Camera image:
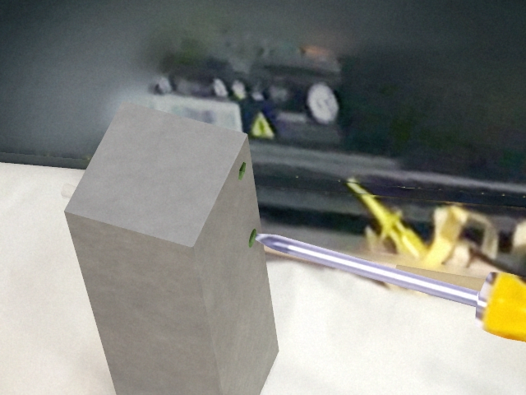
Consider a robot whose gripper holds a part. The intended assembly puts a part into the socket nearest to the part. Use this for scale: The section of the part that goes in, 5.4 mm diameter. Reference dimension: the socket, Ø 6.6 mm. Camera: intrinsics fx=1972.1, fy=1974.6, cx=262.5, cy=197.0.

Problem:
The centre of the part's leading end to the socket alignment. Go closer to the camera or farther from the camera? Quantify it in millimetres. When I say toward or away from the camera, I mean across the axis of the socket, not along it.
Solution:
Closer, 4 mm

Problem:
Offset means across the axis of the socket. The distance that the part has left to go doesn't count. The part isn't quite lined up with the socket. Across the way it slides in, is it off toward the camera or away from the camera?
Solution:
away

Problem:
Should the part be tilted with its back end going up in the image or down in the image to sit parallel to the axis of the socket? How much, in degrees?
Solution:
0°

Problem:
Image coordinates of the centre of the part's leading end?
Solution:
[256, 236]

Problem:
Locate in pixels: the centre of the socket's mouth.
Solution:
[252, 238]

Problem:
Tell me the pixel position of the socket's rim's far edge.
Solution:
[255, 238]

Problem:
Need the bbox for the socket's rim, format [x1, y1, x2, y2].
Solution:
[248, 228, 256, 247]

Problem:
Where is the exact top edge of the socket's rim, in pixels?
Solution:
[255, 228]

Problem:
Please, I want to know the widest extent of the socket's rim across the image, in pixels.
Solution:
19 px

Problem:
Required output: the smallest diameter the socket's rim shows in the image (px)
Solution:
5 px

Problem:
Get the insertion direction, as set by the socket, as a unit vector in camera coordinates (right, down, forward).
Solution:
[-0.93, -0.25, 0.27]

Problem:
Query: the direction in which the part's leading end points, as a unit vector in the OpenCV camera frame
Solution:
[-0.92, -0.26, 0.28]

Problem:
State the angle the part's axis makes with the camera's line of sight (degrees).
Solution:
74°

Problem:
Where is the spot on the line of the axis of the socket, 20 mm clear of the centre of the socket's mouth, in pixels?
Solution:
[306, 253]

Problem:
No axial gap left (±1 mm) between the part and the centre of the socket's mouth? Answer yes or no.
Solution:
Yes

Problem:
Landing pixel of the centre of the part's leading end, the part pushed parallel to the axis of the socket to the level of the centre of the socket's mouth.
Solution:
[256, 236]

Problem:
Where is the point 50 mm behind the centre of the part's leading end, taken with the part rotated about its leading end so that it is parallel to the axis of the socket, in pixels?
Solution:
[393, 275]
